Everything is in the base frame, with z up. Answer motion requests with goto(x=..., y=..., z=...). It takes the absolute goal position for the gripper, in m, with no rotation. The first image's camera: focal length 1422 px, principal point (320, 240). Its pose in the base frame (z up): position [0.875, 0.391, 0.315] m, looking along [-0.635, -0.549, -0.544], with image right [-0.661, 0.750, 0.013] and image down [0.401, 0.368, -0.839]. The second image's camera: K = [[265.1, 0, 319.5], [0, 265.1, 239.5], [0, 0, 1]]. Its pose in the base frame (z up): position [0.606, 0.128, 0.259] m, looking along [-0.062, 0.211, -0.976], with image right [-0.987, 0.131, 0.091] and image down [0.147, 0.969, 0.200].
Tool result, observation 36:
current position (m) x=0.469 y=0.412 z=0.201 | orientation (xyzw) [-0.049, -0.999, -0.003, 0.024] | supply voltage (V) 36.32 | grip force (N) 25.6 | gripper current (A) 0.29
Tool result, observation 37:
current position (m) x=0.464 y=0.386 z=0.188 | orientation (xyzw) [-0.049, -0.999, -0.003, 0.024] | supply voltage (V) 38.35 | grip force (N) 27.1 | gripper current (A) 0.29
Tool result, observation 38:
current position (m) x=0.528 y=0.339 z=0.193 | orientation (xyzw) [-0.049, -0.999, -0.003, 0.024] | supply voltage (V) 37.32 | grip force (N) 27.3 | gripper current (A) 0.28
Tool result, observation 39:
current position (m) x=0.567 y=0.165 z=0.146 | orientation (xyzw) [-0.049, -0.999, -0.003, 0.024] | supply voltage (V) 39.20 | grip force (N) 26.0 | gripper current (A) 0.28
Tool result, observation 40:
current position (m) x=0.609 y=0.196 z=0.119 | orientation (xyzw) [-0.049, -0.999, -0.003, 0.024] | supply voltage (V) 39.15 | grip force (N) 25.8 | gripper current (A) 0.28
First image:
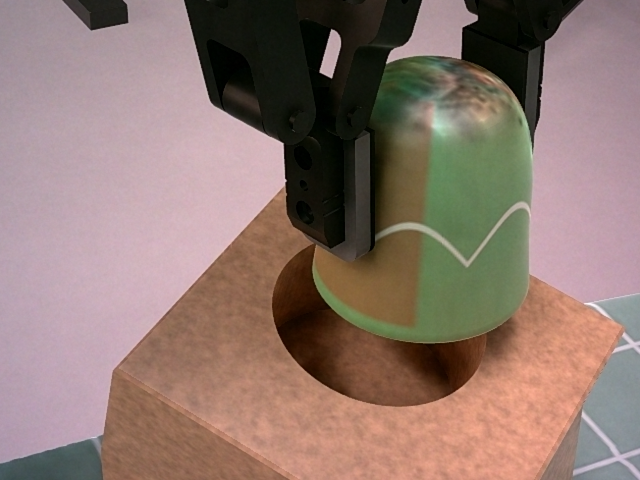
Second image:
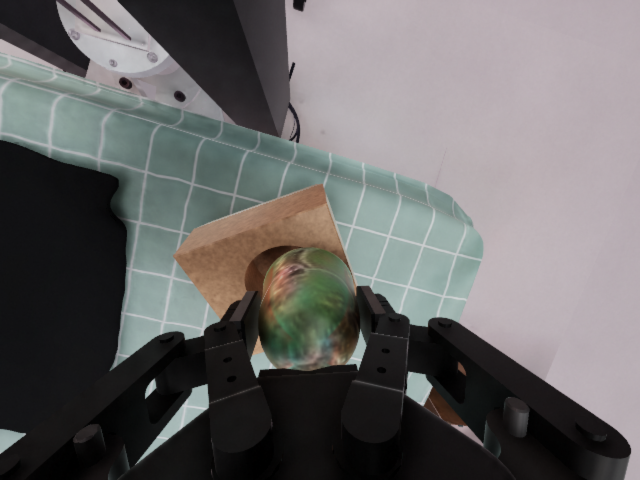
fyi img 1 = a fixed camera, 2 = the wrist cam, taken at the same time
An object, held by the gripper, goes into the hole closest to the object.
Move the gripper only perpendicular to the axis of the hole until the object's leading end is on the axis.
goto(x=0.623, y=0.195, z=0.118)
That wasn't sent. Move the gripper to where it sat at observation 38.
goto(x=0.528, y=0.339, z=0.193)
